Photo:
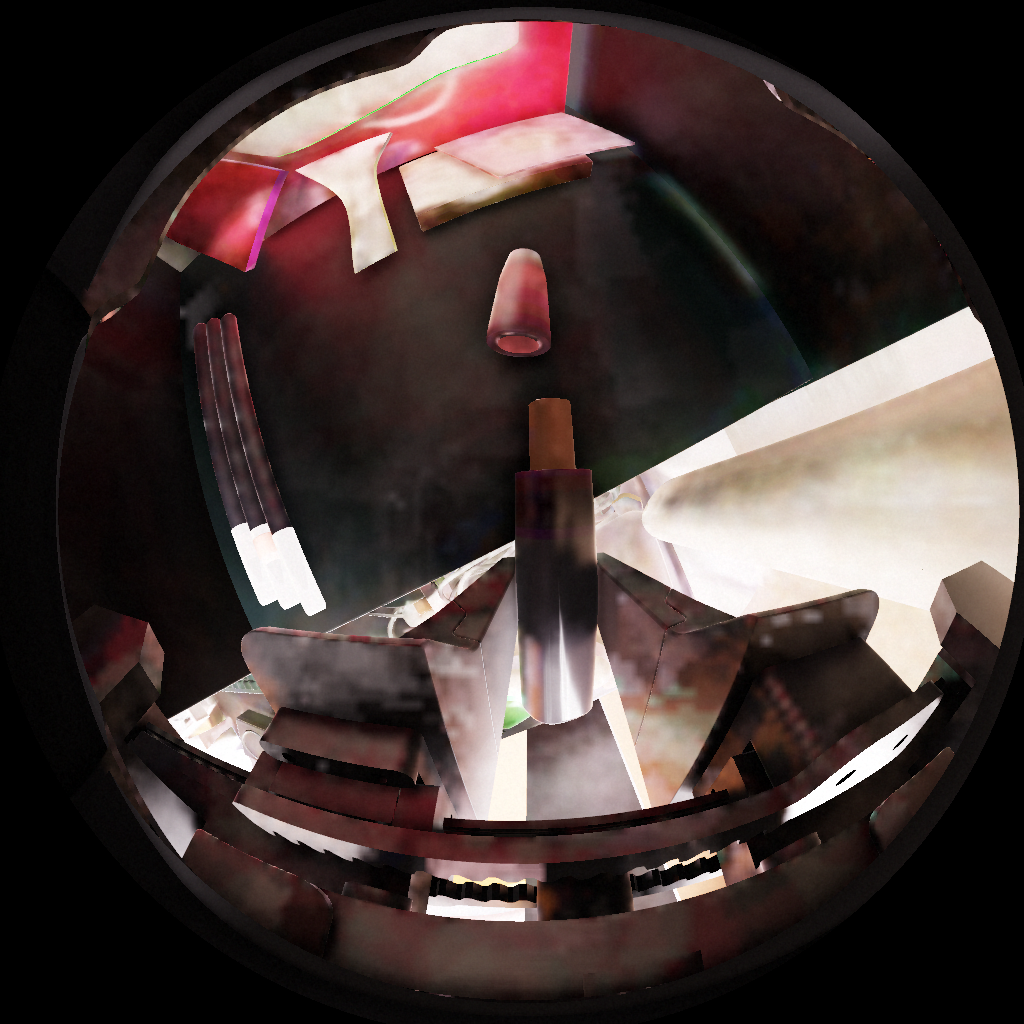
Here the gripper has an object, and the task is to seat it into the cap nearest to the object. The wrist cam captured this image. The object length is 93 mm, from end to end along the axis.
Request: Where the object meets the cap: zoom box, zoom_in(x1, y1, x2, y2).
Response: zoom_in(410, 260, 700, 550)
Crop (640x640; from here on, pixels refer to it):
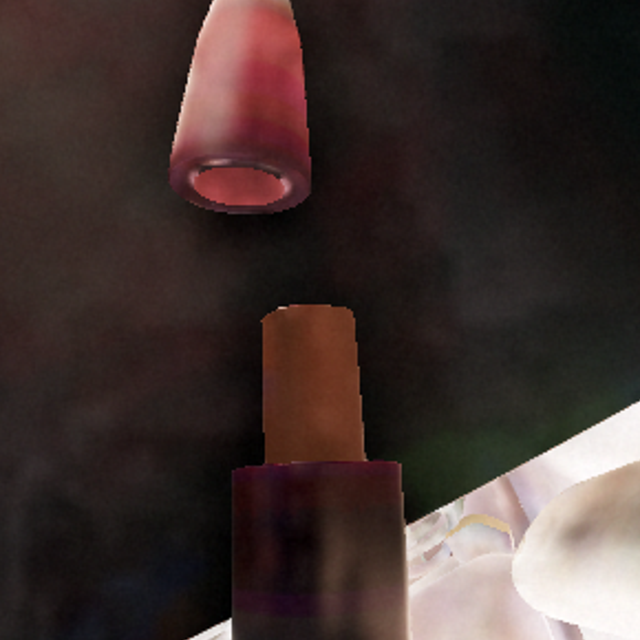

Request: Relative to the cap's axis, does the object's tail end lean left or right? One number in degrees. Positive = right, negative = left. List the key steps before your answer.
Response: Leading end at (307,313)
30 mm back along its center line: (319,551)
If it were straight, that would be at (292,551)
The difference has a component of 28.3 px right
At about 8.1 px/mm, that's 28.3 / 8.1 = 3.5 mm
Its tail end leans asin(3.5 / 30) = 7° that way, so its leading end points left
Answer: 7

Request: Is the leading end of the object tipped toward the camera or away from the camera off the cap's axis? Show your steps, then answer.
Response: If it were straight, the object would be seen about 72° from end-on
It's seen about 77° from end-on
Its tail end leans 77 - 72 = 5° away from the camera, so its leading end points toward the camera
Answer: toward

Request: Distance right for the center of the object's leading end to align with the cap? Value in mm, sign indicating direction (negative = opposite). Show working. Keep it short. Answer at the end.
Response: Leading end at (307,313), cap at (239,187)
Gap along the axis ≈ 18.0 mm
Pushed straight in, it lands at (313,187)
Its miss has a component of 74.5 px right
Scale that way ≈ 7.56 px/mm
Offset = 74.5 / 7.56 = 9.9 mm
Answer: -9.9
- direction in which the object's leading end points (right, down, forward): [-0.05, -1.00, -0.07]
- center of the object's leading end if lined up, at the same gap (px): (229,311)
